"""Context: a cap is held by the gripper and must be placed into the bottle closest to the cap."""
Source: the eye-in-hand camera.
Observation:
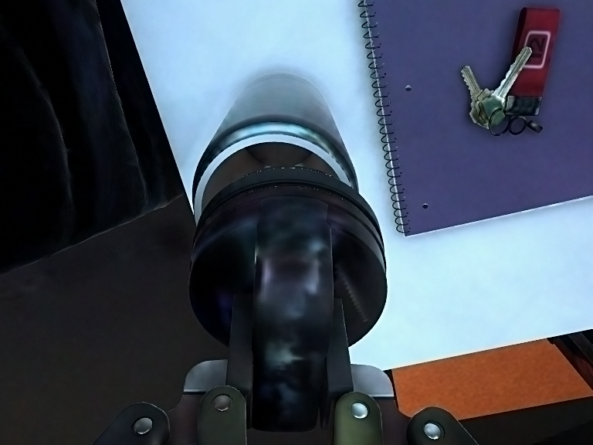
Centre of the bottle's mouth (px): (274, 213)
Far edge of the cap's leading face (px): (286, 295)
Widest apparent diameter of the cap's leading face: 162 px
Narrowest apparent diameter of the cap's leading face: 129 px
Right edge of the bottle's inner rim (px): (348, 216)
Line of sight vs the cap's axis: 37.6°
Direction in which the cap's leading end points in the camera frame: [-0.01, -0.59, 0.81]
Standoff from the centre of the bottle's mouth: 26 mm
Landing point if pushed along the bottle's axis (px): (288, 213)
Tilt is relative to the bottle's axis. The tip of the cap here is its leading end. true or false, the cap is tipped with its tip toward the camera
true
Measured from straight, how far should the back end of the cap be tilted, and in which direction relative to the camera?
13.0°, toward the camera
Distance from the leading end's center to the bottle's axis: 7 mm
